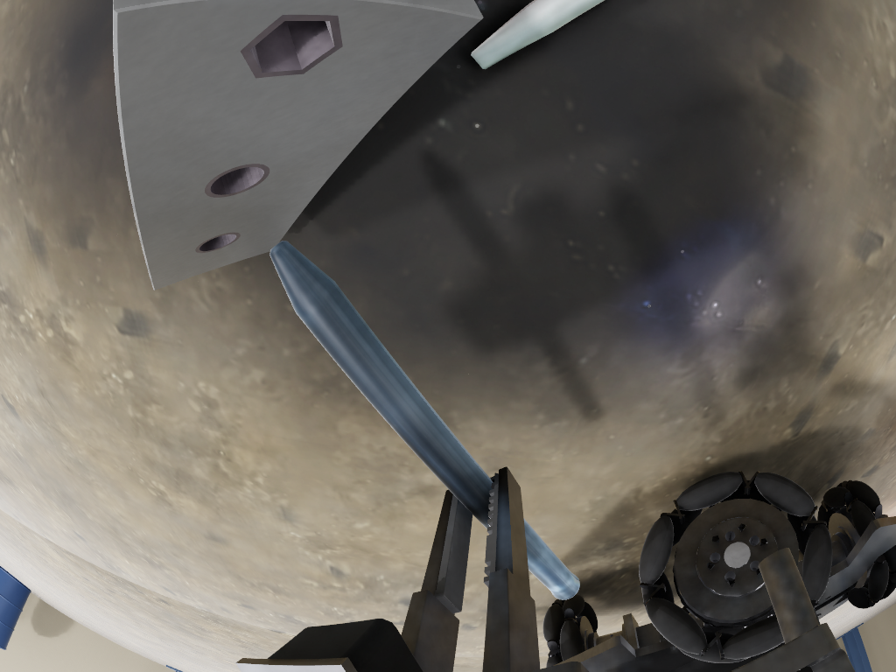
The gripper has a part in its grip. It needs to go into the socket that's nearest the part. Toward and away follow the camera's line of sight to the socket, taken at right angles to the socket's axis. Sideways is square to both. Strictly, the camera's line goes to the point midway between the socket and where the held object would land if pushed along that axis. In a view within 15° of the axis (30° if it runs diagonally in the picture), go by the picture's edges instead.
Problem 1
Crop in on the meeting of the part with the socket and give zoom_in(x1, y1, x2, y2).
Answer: zoom_in(150, 150, 430, 430)
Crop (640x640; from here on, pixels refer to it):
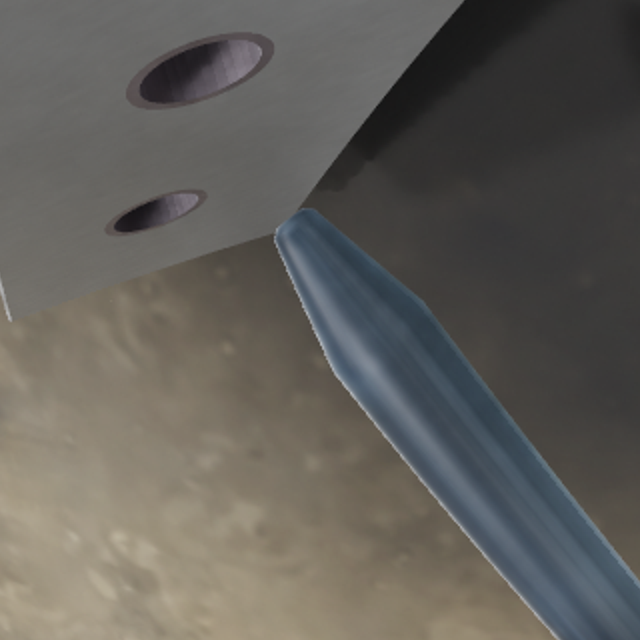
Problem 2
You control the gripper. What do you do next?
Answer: Tilt the part's tail end 17.9 deg left and 11.1 deg closer to the camera, pivoting on its leading end. Move the part 5.4 mm left and 4.0 mm closer to the camera. Then guide it straight in.
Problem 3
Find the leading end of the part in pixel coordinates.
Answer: (289, 218)
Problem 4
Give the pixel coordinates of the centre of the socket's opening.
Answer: (200, 72)
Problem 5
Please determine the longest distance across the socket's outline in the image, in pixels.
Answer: 128 px
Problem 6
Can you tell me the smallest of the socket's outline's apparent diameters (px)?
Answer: 49 px
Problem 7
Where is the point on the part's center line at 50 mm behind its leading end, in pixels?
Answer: (516, 510)
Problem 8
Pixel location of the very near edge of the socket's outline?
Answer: (192, 48)
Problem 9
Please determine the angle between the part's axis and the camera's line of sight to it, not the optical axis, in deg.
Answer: 88.7 deg
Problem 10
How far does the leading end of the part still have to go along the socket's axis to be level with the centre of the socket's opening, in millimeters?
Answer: 21.4 mm
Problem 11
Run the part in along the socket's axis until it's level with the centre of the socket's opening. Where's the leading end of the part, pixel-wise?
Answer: (242, 69)
